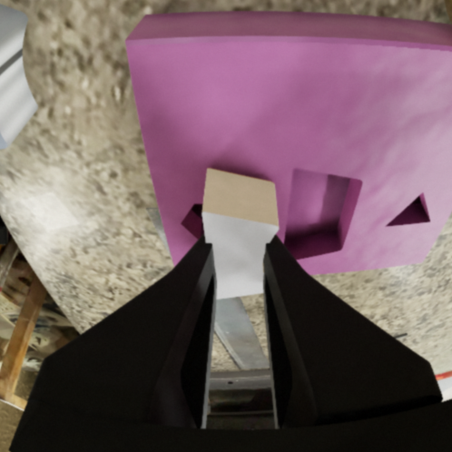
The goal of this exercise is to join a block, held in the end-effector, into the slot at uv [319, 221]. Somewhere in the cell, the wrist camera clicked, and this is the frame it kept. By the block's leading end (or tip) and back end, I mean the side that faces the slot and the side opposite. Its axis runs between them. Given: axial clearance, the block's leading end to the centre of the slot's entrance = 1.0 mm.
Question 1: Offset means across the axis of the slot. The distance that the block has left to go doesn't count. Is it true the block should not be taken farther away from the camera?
No
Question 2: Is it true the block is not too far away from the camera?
Yes
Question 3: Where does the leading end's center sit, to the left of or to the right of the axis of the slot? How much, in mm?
Left, 27 mm
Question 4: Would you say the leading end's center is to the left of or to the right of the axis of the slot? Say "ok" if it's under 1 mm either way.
Left
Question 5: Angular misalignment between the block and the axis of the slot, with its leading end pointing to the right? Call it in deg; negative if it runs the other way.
+1
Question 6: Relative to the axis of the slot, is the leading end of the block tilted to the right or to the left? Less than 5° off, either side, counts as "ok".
ok
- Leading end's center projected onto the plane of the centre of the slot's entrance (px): (242, 218)
